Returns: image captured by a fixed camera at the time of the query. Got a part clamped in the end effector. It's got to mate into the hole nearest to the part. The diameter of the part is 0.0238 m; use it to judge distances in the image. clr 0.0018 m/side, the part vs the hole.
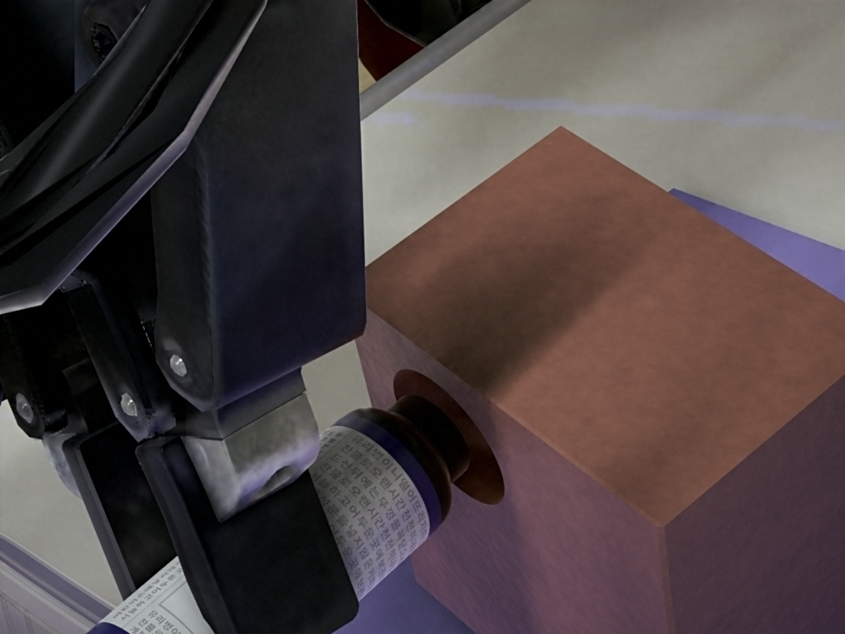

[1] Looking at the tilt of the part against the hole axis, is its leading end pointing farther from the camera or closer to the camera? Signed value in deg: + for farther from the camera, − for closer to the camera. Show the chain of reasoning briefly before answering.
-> If it were straight, the part would be seen about 70° from end-on
It's seen about 63° from end-on
Its tail end leans 70 - 63 = 7° closer to the camera, so its leading end points farther from the camera
So: +7
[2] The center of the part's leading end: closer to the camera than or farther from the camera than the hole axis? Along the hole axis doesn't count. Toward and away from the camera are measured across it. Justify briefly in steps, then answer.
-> Leading end at (433, 434), hole at (448, 437)
Gap along the axis ≈ 2.4 mm
Pushed straight in, it lands at (443, 426)
Its miss has a component of 3.6 px closer to the camera
Scale that way ≈ 2.11 px/mm
Offset = 3.6 / 2.11 = 1.7 mm
So: closer
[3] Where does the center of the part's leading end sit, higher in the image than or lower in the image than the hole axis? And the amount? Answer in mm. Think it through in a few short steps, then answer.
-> Leading end at (433, 434), hole at (448, 437)
Gap along the axis ≈ 2.4 mm
Pushed straight in, it lands at (443, 426)
Its miss has a component of 11.6 px up in the image
Scale that way ≈ 6.08 px/mm
Offset = 11.6 / 6.08 = 1.9 mm
So: higher, 1.9 mm
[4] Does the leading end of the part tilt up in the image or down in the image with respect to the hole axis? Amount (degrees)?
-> up, 3°
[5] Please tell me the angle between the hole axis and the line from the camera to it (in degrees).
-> 70°
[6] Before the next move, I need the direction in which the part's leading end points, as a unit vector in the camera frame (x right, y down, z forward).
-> [0.67, -0.56, 0.49]
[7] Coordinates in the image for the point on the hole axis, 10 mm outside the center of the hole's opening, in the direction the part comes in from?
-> (402, 472)
